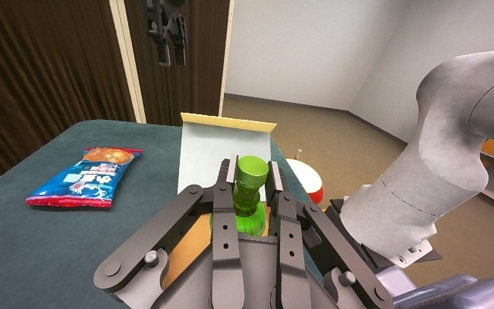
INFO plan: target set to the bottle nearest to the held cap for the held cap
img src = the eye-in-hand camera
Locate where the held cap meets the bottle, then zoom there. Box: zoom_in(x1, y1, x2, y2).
zoom_in(200, 130, 300, 230)
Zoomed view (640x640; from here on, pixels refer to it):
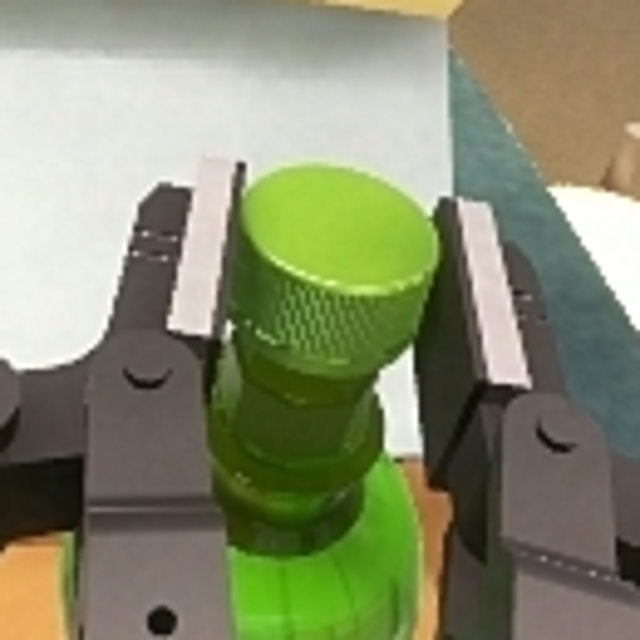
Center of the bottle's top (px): (306, 351)
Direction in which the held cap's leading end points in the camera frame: [-0.19, 0.81, 0.55]

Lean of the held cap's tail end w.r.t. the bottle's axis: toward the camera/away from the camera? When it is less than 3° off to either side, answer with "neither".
neither

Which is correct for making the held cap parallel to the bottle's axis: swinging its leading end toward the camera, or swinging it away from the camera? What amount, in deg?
Away, 1°
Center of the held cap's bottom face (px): (319, 302)
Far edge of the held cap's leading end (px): (336, 243)
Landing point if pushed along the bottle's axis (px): (302, 359)
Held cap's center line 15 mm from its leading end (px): (340, 225)
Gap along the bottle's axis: 12.6 mm
